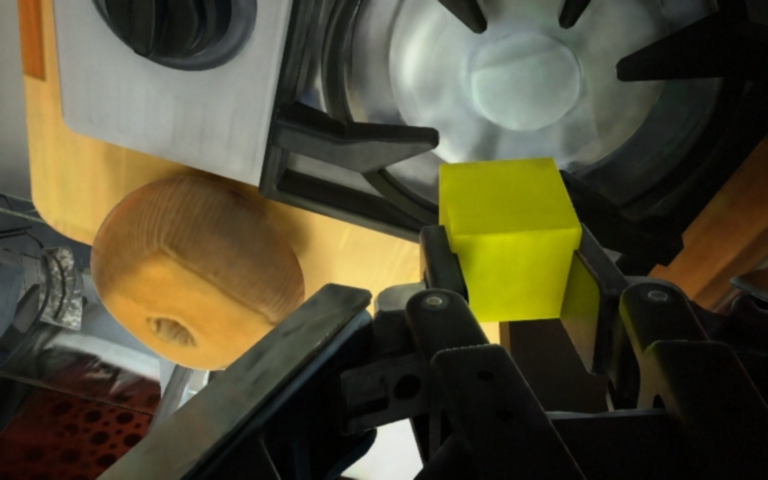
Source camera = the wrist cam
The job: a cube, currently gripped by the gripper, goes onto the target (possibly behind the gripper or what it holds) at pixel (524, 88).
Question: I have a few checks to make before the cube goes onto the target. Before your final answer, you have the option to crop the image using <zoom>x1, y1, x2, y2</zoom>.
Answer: <zoom>280, 0, 690, 410</zoom>
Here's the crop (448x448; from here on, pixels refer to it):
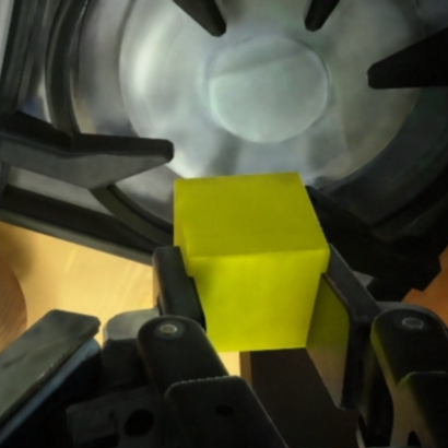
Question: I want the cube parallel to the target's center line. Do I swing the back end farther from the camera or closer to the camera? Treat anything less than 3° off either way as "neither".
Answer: neither
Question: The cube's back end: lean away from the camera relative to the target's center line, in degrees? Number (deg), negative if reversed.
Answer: -1
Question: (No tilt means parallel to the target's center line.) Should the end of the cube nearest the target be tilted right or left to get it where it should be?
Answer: right
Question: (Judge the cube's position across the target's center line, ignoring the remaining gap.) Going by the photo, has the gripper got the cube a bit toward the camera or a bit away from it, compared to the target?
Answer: A bit away from the camera, 17 mm.
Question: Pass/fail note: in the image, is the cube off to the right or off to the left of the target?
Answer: Off to the left
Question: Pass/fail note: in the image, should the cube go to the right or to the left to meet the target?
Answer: To the right
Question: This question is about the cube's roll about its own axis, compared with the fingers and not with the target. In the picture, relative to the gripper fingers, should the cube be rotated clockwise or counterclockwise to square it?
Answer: It should be rotated clockwise.
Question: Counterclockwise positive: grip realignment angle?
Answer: -2°
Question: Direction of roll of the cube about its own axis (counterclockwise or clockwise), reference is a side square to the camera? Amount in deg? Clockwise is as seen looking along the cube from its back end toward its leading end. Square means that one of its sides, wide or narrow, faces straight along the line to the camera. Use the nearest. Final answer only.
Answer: clockwise, 14°
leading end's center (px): (232, 223)
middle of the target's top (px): (267, 96)
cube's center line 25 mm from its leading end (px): (250, 293)
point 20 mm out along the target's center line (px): (269, 140)
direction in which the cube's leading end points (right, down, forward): [-0.04, -0.66, 0.75]
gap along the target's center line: 31 mm
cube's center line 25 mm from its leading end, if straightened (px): (231, 296)
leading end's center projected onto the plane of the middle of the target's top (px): (234, 151)
